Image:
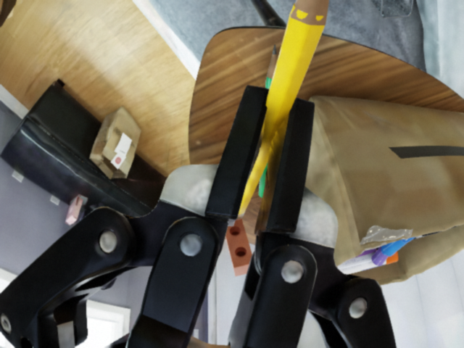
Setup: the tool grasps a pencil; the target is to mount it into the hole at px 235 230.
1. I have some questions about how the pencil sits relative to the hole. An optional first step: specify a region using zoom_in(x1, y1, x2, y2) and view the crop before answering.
zoom_in(190, 180, 290, 280)
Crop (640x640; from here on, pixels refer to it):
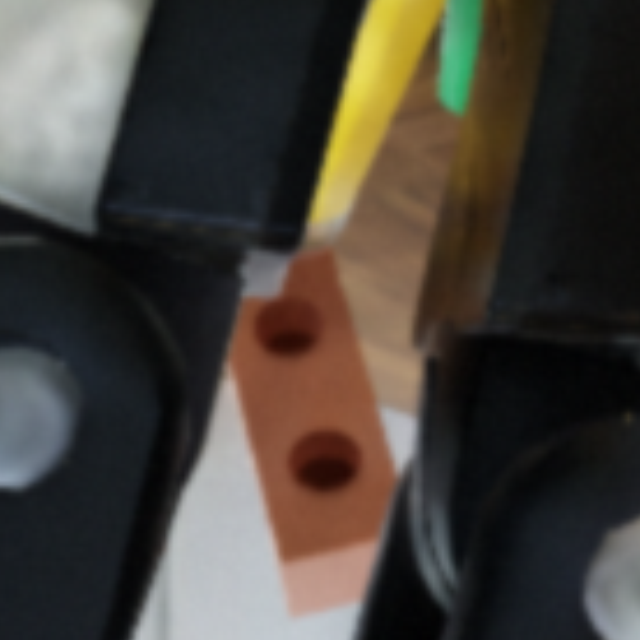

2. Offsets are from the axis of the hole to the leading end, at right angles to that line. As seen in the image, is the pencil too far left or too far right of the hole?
Too far right

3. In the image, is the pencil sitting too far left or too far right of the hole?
Right

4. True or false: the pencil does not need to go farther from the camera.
True

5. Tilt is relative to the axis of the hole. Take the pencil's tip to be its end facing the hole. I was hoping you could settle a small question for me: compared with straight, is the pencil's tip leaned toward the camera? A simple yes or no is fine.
No

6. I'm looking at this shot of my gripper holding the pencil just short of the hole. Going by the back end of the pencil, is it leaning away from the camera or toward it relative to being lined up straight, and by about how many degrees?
Toward the camera, 12°

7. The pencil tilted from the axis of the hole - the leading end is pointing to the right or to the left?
Left

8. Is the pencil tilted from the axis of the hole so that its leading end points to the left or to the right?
Left
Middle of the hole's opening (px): (288, 326)
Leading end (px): (302, 235)
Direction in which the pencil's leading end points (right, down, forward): [-0.07, 0.41, 0.91]
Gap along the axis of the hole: 11.3 mm
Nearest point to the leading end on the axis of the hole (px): (284, 289)
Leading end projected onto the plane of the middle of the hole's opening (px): (304, 274)
